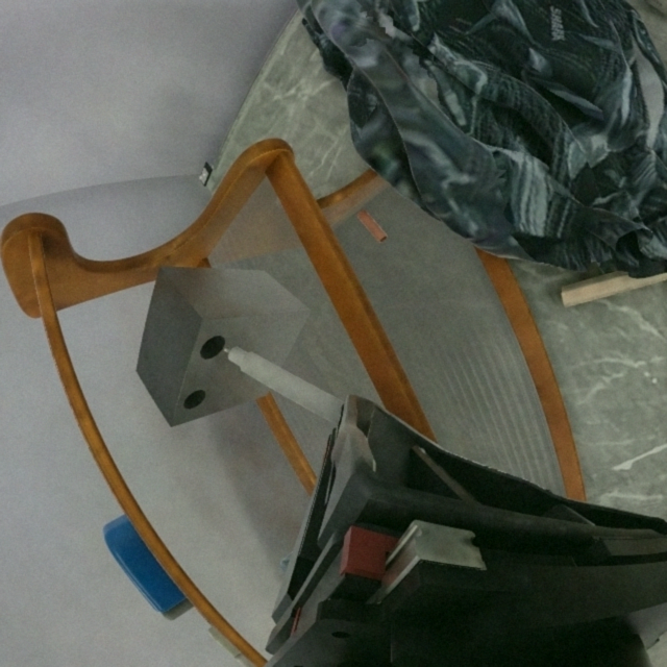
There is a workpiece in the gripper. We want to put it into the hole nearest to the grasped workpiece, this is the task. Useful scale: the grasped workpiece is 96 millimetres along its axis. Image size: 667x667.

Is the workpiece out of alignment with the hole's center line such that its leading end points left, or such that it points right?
left
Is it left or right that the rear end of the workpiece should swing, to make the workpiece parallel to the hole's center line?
left
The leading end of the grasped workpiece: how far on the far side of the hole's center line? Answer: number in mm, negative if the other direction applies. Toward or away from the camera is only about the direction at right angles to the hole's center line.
4
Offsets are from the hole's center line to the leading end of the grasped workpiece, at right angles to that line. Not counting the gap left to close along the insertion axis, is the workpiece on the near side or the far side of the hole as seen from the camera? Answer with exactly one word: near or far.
far
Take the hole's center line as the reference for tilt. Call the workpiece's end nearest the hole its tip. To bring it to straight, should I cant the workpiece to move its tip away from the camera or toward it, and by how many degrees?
Tip toward the camera, 2°
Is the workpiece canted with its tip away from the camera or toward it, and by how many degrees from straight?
Tip away from the camera, 2°
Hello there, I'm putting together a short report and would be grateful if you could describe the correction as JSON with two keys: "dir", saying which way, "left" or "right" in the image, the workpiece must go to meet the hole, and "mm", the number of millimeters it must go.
{"dir": "left", "mm": 4}
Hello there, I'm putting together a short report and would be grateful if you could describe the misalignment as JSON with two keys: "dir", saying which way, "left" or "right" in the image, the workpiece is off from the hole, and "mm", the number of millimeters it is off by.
{"dir": "right", "mm": 4}
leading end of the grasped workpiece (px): (224,348)
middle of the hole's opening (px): (212,347)
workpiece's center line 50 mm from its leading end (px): (314,399)
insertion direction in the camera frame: [-0.71, -0.60, 0.38]
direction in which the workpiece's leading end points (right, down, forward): [-0.86, -0.40, 0.32]
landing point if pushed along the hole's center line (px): (222,345)
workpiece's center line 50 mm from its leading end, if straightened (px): (295,424)
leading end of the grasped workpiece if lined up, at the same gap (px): (215,350)
